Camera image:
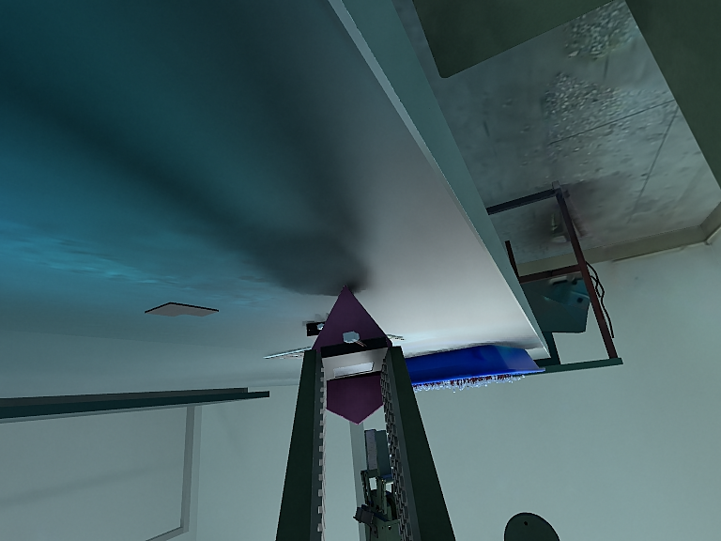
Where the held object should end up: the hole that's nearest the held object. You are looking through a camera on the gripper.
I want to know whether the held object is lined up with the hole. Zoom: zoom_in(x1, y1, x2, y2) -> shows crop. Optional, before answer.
zoom_in(310, 310, 410, 410)
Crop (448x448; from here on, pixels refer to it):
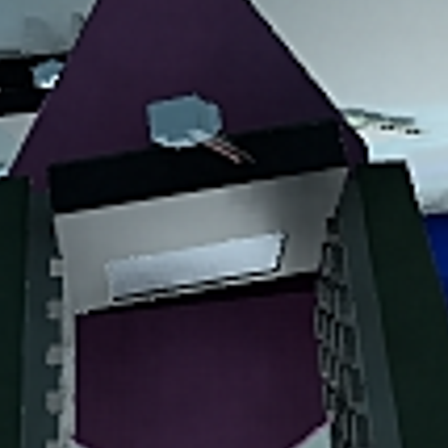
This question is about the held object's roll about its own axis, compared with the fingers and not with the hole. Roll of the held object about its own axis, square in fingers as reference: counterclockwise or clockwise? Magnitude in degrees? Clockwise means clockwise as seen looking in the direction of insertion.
counterclockwise, 7°
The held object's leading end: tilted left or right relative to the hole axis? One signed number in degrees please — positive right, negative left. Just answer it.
-6
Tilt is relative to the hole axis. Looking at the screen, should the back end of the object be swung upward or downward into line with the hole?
downward
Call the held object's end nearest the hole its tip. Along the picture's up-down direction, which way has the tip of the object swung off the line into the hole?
Downward
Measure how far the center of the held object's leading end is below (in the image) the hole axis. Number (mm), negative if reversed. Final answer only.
0
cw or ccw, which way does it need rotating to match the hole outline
cw
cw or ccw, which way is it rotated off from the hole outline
ccw
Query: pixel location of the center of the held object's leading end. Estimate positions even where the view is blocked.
(190, 269)
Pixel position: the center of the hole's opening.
(193, 276)
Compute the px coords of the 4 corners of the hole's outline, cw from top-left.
(66, 262), (314, 234), (321, 290), (70, 318)
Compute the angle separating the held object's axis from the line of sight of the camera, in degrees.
16°
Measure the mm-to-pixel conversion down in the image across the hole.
10.1
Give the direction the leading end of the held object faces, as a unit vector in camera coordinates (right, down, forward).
[-0.04, 0.52, 0.85]
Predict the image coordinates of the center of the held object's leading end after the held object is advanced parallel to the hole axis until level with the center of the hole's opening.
(196, 272)
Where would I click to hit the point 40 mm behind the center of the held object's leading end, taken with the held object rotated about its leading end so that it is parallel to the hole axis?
(146, 237)
